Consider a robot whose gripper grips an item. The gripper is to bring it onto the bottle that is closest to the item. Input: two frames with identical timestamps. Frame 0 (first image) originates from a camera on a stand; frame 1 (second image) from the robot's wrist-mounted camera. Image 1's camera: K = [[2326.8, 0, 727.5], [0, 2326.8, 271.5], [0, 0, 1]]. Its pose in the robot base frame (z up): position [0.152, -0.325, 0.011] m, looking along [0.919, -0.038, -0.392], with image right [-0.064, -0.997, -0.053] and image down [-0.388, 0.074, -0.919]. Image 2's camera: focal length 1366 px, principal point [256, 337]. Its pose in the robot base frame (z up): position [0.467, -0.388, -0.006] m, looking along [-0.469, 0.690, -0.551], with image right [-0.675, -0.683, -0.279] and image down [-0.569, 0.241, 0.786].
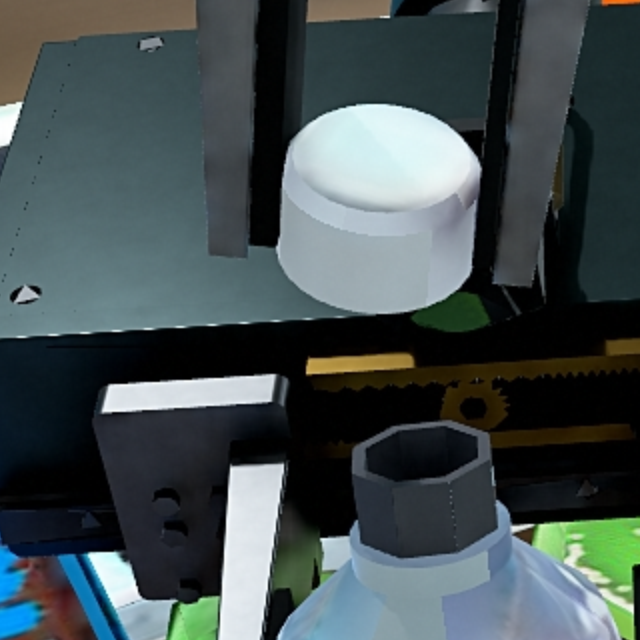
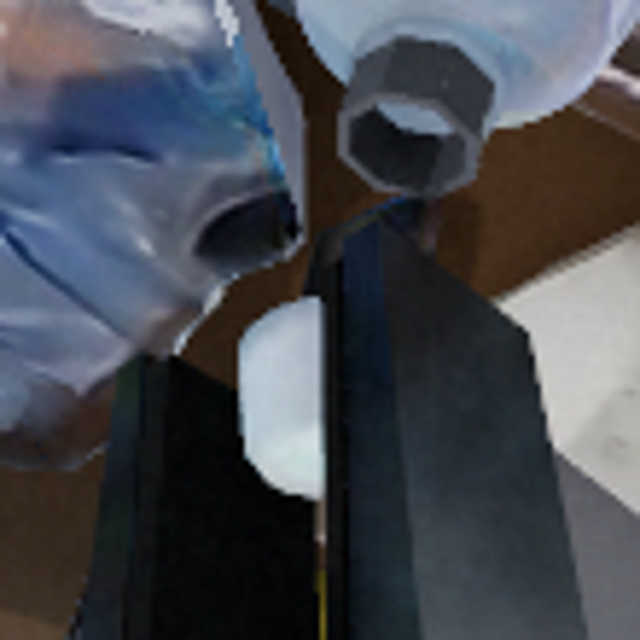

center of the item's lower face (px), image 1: [376, 248]
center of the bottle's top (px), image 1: [421, 453]
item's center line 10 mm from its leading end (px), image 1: [380, 178]
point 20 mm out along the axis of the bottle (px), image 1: [402, 296]
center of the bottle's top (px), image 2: [406, 148]
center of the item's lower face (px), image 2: [344, 347]
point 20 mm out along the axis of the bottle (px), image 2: [365, 284]
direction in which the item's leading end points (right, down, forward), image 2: [-0.06, -0.87, 0.50]
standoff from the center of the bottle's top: 26.7 mm
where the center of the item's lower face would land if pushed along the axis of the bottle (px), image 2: [401, 163]
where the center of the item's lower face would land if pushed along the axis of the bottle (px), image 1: [402, 460]
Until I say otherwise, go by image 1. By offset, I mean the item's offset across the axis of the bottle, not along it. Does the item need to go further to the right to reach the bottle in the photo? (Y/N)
Y
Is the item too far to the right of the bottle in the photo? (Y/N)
N
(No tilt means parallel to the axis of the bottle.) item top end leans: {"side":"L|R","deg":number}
{"side":"R","deg":8}
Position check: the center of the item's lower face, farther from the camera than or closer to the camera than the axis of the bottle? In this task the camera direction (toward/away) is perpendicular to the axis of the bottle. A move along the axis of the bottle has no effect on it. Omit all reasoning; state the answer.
closer
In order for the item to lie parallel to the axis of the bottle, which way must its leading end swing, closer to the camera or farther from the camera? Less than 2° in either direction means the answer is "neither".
closer
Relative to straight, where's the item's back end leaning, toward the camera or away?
It's leaning toward the camera.
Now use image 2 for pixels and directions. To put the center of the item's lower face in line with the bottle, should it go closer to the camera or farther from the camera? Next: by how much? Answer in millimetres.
closer, 2.6 mm
